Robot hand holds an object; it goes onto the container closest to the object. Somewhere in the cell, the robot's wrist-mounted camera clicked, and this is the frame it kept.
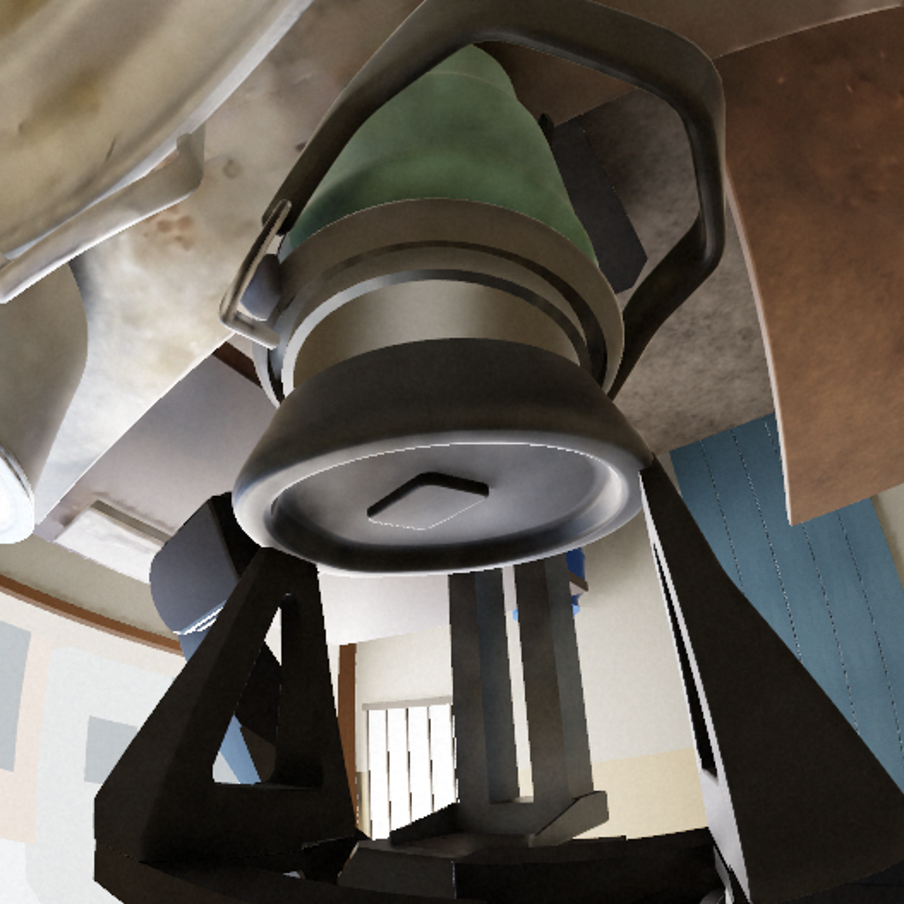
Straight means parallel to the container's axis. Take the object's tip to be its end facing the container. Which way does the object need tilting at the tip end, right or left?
Right
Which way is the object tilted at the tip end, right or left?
Left
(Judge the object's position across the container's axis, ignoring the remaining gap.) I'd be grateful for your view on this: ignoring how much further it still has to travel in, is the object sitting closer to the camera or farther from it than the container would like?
farther
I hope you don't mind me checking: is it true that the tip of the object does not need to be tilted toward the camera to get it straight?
Yes
